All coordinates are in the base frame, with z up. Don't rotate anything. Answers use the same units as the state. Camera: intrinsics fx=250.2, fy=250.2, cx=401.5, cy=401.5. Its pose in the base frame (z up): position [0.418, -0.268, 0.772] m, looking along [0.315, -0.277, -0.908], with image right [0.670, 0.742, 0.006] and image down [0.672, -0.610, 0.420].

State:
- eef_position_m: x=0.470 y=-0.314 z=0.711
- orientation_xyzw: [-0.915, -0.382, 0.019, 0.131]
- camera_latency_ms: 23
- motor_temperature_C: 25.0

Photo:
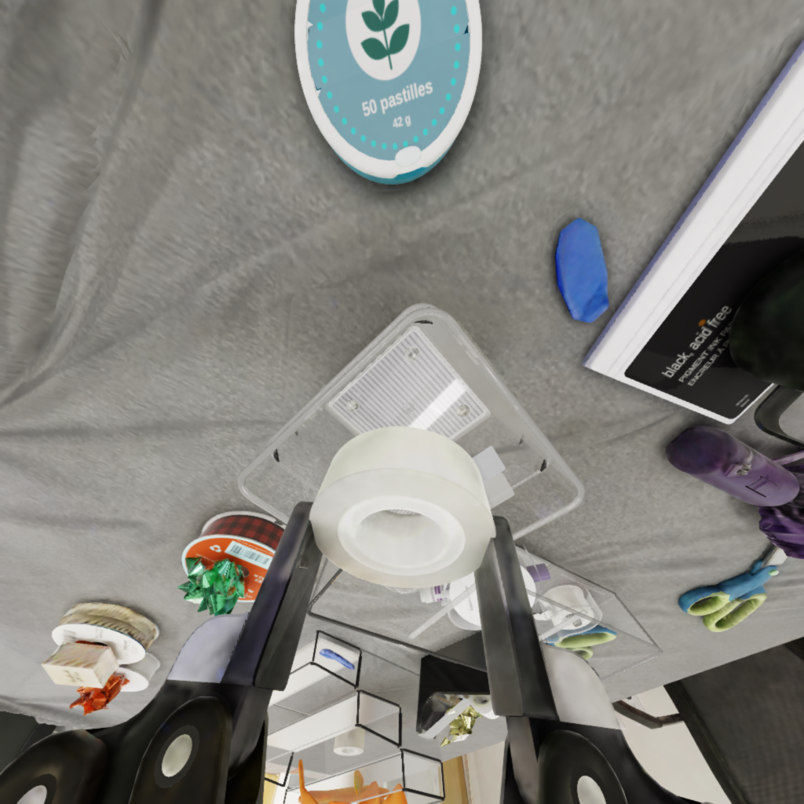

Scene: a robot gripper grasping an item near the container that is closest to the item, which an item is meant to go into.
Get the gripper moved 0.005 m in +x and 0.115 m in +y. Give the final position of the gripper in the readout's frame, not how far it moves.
x=0.475 y=-0.199 z=0.711
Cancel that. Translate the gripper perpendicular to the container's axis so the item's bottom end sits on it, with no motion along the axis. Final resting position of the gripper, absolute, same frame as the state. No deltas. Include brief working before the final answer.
Now at x=0.470 y=-0.314 z=0.711
Move by x=0.008 y=-0.002 z=0.000
x: 0.470 + 0.008 = 0.478
y: -0.314 - 0.002 = -0.316
z: 0.711 + 0.000 = 0.711
Answer: x=0.478 y=-0.316 z=0.711
